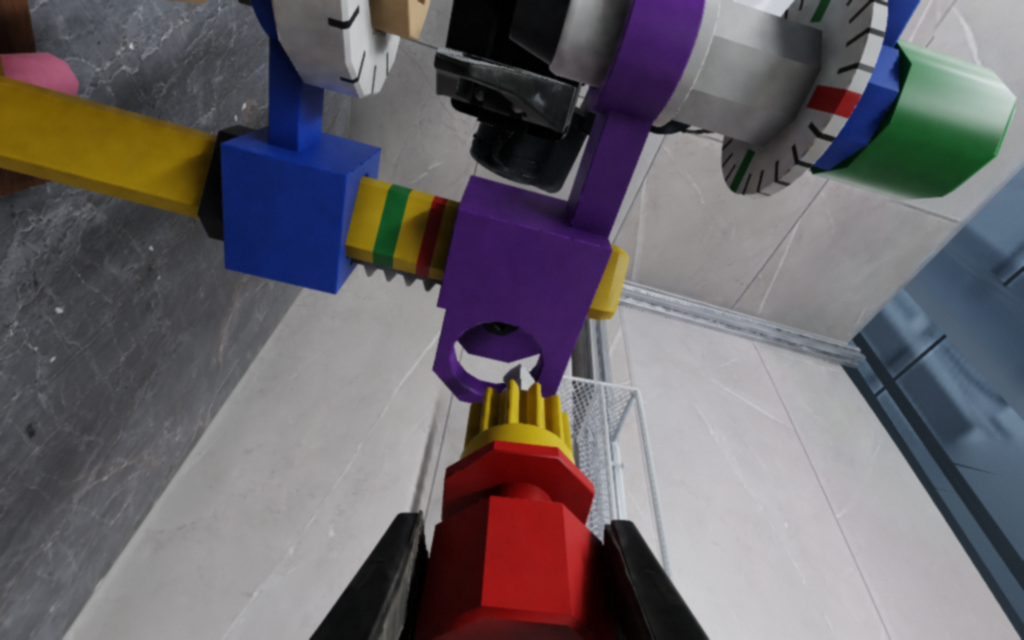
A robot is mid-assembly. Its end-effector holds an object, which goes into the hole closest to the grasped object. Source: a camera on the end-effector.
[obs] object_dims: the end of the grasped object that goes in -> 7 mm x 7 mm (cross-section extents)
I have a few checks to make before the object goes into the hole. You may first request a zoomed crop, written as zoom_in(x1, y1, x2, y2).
zoom_in(440, 290, 610, 460)
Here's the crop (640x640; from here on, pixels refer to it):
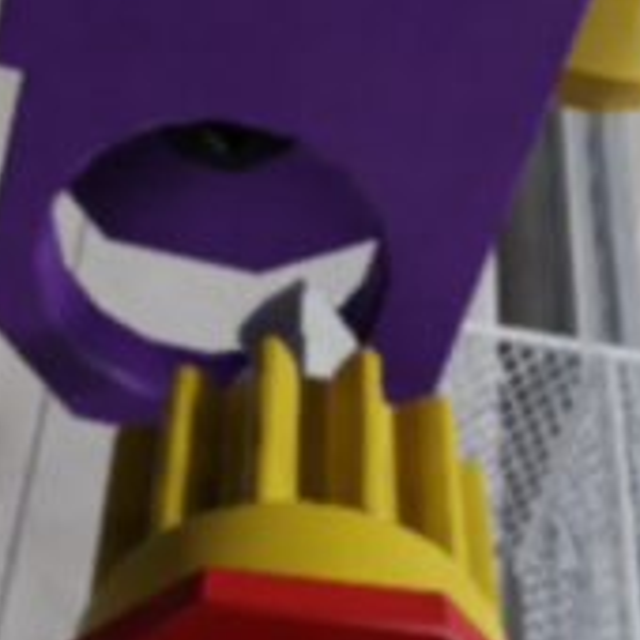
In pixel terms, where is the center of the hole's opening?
(227, 103)
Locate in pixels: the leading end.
(297, 306)
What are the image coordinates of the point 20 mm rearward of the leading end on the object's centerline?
(294, 465)
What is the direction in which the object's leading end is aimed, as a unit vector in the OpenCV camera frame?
[0.03, -0.48, 0.87]
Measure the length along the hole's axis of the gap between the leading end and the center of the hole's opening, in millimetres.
32.5
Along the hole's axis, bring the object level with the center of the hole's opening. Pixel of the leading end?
(302, 107)
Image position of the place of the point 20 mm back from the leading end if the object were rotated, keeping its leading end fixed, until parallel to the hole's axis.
(294, 470)
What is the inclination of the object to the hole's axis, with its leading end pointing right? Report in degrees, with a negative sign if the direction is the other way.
0
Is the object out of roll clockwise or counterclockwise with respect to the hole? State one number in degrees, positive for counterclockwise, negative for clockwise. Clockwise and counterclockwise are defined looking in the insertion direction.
-6
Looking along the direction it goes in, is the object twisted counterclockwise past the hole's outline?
No.
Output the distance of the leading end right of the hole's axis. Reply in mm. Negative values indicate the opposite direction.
7.3
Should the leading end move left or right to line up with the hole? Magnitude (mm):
7.3 mm left
